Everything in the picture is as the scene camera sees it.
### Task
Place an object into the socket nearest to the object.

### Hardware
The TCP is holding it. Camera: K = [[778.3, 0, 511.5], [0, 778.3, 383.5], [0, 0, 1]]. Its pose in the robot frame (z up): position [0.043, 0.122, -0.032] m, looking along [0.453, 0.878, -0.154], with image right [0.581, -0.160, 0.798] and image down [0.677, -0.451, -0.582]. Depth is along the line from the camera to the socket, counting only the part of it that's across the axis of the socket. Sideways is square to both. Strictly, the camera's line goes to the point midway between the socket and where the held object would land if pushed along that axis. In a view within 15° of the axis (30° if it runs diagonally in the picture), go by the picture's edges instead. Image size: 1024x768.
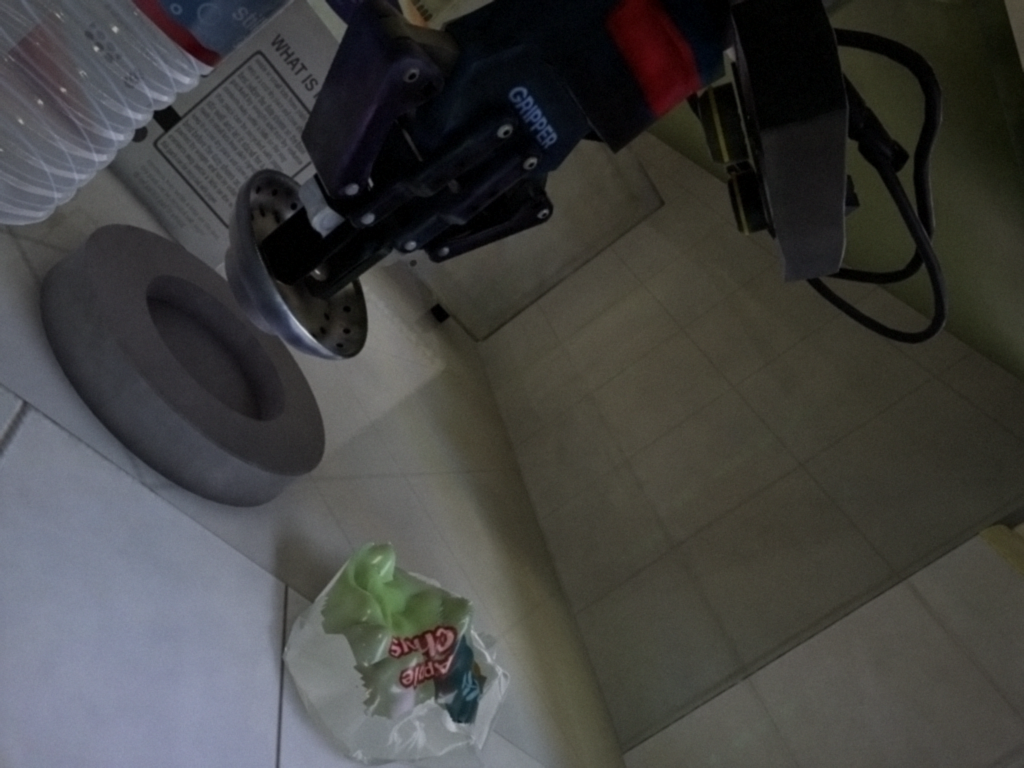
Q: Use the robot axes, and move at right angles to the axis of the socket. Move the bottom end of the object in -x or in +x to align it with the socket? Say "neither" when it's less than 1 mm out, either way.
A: +x

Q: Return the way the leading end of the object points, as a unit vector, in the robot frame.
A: [-0.18, 0.20, -0.96]

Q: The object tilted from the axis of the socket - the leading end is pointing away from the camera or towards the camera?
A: Away

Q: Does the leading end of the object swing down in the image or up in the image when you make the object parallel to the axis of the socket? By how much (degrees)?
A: Down, 12 degrees

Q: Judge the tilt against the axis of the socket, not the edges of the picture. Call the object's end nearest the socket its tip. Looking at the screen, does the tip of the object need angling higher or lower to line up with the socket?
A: Lower

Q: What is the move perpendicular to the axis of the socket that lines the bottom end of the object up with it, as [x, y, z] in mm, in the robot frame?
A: [8.1, -3.6, 0.0]

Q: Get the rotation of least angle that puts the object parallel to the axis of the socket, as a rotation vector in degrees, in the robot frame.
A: [-12, -10, 0]
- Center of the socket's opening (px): (220, 347)
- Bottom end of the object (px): (258, 289)
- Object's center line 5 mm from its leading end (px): (268, 284)
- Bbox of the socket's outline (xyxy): [146, 275, 285, 421]
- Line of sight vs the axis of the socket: 67 degrees
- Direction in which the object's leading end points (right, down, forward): [-0.91, 0.35, 0.24]
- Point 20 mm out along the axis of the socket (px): (257, 318)
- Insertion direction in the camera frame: [-0.80, 0.58, 0.15]
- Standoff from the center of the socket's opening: 28 mm
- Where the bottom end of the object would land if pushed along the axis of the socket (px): (207, 330)
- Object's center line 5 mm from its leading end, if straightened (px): (267, 281)
